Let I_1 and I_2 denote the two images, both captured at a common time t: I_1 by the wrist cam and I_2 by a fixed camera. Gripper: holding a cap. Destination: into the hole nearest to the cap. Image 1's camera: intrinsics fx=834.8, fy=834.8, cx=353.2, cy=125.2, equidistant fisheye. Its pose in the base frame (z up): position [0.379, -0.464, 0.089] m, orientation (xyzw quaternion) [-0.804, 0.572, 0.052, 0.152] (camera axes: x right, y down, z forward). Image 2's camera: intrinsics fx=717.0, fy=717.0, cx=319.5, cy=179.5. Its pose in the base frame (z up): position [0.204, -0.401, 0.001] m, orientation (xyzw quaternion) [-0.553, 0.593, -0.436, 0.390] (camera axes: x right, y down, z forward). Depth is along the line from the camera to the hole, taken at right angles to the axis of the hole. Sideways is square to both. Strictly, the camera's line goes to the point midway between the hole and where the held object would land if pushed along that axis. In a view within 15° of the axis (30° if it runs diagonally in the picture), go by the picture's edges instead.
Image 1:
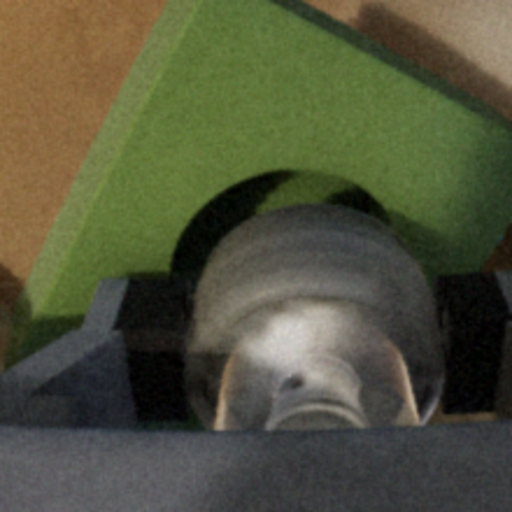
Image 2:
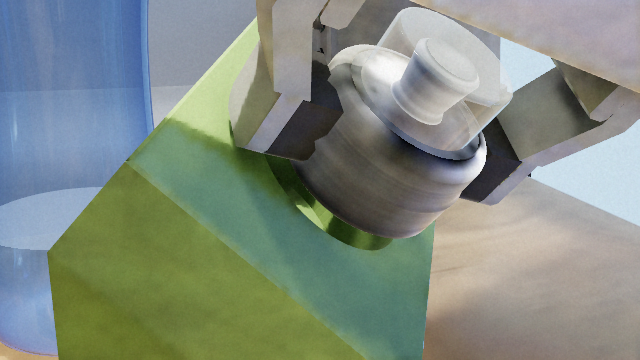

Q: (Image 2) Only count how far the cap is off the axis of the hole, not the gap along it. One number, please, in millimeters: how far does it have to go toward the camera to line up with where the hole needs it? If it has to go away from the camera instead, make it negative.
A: +0.7 mm
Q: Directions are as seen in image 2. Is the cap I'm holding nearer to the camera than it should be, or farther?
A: It's farther than it should be.
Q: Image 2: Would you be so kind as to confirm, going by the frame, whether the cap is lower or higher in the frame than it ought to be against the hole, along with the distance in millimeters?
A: Lower, 3.8 mm
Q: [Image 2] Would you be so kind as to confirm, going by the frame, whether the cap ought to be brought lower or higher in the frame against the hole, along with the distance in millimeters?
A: Higher, 3.8 mm
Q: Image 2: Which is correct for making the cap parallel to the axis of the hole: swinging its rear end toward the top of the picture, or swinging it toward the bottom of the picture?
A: down
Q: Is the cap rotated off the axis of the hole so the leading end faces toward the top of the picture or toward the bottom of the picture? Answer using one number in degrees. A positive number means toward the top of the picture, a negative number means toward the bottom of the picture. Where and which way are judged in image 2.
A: -8
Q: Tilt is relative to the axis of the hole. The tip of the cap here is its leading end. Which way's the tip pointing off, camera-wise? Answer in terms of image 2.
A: Away from the camera.
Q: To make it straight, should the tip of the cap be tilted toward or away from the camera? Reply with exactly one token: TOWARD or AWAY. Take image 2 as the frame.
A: TOWARD
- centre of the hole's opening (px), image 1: (287, 278)
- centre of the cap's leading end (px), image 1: (312, 304)
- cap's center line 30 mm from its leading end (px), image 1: (316, 417)
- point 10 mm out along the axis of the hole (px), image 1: (299, 309)
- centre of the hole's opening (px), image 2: (331, 174)
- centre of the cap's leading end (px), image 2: (359, 171)
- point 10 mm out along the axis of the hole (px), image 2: (360, 148)
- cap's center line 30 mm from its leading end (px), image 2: (435, 77)
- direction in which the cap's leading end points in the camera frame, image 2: [-0.49, 0.64, 0.59]
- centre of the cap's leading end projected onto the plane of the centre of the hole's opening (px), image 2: (343, 186)
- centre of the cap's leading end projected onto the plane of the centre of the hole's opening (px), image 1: (305, 287)
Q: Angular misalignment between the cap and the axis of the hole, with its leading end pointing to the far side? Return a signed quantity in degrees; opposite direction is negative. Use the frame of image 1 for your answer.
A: 4
